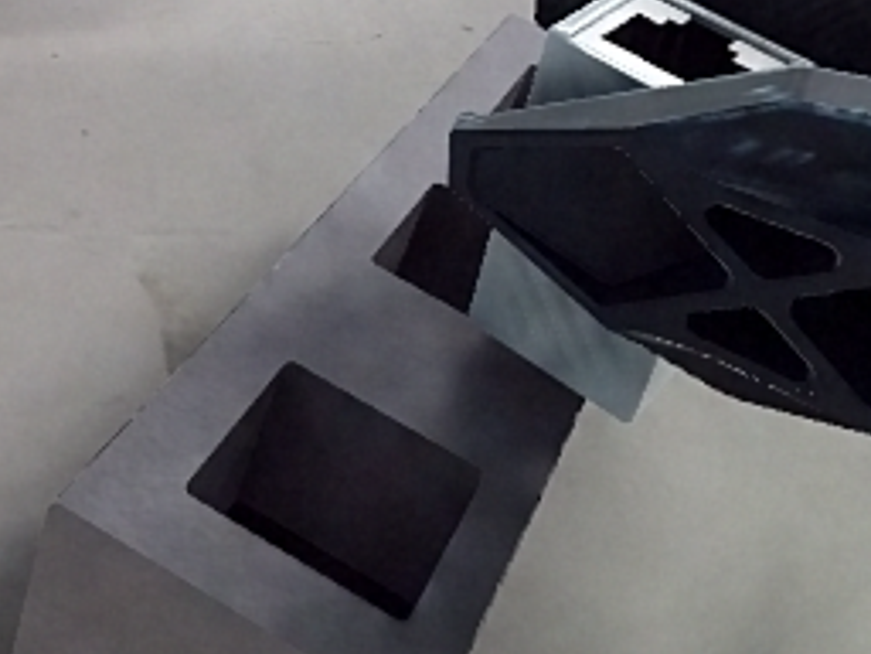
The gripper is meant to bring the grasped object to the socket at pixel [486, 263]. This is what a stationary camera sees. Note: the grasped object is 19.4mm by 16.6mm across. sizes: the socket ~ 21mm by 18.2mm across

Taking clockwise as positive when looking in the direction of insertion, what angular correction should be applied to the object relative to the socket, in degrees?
-13.2°
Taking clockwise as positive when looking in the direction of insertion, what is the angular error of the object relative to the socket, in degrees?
13.2°
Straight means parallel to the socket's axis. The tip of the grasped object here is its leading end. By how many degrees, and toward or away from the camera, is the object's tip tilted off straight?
2.8 degrees, away from the camera.
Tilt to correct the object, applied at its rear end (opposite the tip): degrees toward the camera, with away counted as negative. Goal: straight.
-2.8°
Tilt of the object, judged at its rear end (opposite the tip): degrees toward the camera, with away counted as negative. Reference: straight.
2.8°
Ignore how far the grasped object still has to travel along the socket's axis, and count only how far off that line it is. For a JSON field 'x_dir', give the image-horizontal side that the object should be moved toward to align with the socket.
left
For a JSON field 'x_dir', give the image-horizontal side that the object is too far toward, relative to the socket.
right
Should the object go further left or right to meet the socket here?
left
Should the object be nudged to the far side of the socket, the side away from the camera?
Yes
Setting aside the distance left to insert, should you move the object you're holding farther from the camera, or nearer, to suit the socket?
Farther
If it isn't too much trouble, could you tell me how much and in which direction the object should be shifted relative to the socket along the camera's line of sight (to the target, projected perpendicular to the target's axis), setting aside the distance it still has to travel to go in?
7.5 mm away from the camera
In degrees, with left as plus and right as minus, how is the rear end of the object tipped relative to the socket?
+7.0°
